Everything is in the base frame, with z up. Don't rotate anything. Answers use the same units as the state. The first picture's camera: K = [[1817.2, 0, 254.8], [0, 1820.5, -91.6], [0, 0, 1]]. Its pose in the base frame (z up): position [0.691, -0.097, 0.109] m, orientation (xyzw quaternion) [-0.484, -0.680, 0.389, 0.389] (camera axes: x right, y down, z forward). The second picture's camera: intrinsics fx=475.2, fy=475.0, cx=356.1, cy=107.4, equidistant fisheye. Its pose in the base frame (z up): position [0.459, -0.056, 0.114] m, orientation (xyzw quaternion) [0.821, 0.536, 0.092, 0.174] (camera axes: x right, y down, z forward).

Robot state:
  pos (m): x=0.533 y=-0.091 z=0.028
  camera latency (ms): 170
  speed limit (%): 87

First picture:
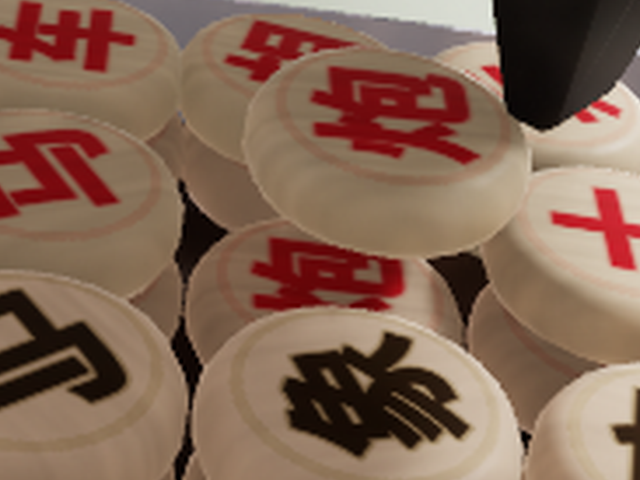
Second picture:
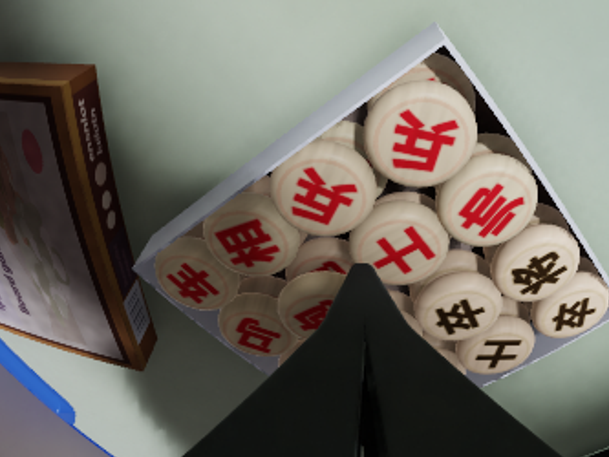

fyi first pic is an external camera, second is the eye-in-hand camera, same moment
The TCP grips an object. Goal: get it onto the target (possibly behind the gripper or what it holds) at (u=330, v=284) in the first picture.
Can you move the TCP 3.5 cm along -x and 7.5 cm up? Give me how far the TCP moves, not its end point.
x=-0.035 y=0.000 z=0.075

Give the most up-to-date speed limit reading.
87%
